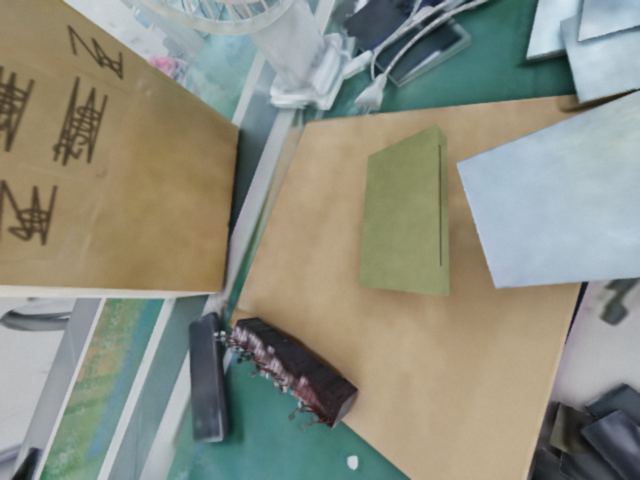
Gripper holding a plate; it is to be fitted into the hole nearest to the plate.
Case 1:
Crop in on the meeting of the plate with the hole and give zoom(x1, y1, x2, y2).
zoom(330, 40, 640, 350)
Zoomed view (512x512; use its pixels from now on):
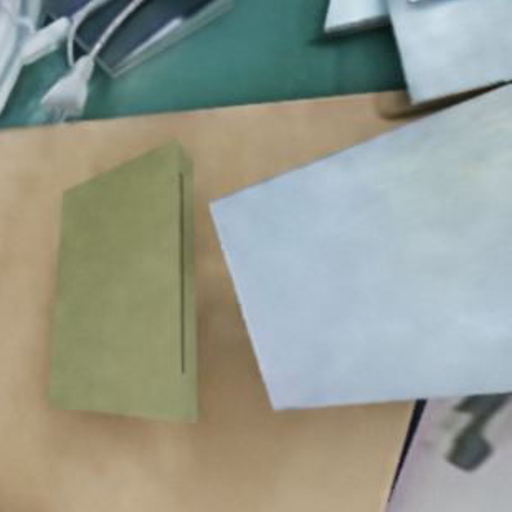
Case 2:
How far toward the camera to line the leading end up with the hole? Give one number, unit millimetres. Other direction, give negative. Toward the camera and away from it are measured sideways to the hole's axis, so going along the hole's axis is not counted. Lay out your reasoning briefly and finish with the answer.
Leading end at [237, 295], hole at [182, 267]
Gap along the axis ≈ 15.3 mm
Pushed straight in, it lands at [189, 302]
Its miss has a component of 2.1 px away from the camera
Scale that way ≈ 0.94 px/mm
Offset = 2.1 / 0.94 = 2.2 mm
=> 2.2
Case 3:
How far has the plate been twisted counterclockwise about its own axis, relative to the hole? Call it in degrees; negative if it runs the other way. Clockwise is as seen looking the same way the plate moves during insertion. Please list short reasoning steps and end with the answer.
Across its leading end, its midline runs from [208, 203] to [272, 409]
Matched to the hole, that would run from [208, 204] to [272, 409]
So it's rolled about 1° counterclockwise
=> 1
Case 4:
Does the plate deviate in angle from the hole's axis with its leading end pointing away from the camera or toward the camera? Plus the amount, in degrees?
toward, 14°
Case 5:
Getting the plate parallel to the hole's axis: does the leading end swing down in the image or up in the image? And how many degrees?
up, 7°
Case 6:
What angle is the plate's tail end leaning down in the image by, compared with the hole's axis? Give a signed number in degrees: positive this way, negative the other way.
-7
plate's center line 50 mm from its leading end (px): [463, 240]
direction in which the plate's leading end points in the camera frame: [-0.78, 0.24, 0.58]
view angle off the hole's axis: 72°
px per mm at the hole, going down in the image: 2.6
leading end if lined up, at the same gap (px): [230, 258]
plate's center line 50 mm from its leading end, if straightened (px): [487, 263]
